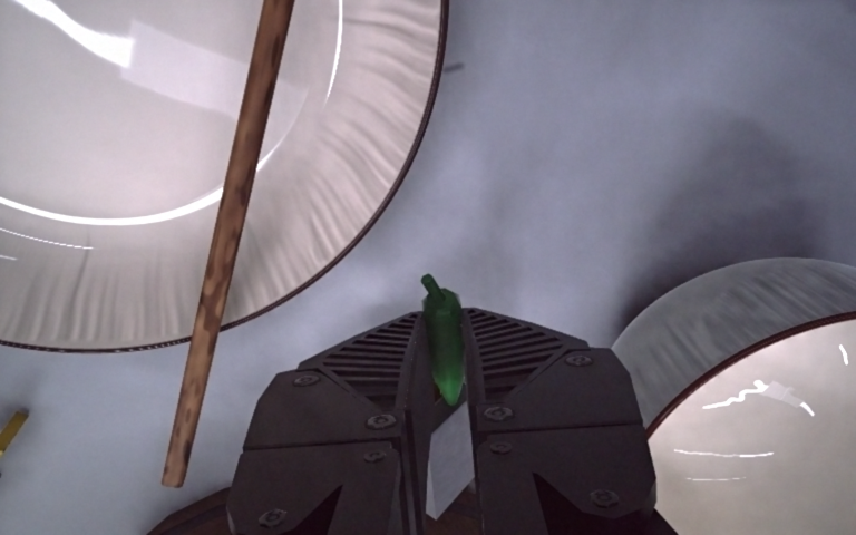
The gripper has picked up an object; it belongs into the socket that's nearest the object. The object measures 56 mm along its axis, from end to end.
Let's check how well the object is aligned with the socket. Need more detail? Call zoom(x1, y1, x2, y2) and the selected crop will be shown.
zoom(370, 290, 530, 450)
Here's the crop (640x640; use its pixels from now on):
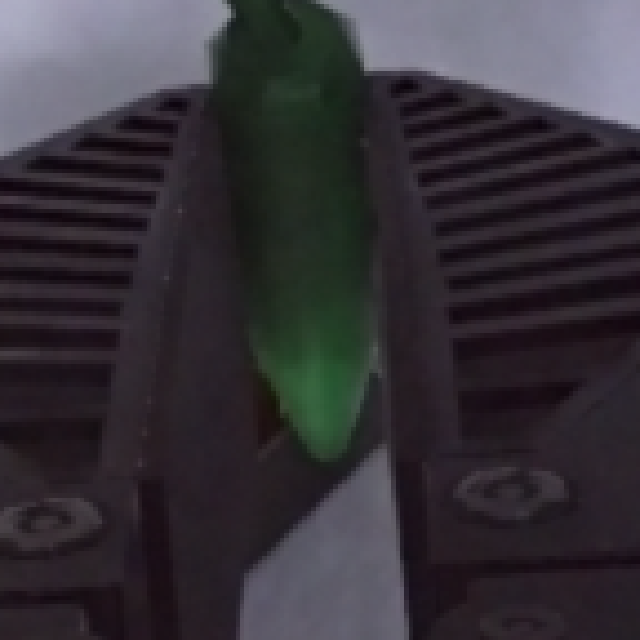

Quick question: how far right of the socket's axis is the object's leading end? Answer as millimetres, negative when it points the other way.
9

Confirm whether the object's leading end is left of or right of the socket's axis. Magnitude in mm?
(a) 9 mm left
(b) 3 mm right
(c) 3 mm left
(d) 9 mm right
d

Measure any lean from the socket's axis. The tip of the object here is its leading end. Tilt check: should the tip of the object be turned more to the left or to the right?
left

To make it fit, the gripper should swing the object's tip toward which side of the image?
Left

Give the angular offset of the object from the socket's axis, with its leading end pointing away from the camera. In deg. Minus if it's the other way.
14

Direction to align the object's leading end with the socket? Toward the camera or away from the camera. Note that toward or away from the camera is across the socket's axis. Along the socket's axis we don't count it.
away

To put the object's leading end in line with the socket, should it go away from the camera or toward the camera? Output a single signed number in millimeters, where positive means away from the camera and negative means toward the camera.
6
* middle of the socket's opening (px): (206,413)
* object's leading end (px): (327,446)
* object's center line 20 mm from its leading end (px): (310,294)
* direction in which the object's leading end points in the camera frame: [0.09, 0.71, 0.70]

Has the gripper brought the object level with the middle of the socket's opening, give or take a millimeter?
yes
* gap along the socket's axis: 1 mm
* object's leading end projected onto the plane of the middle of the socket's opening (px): (328,453)
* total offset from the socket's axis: 11 mm
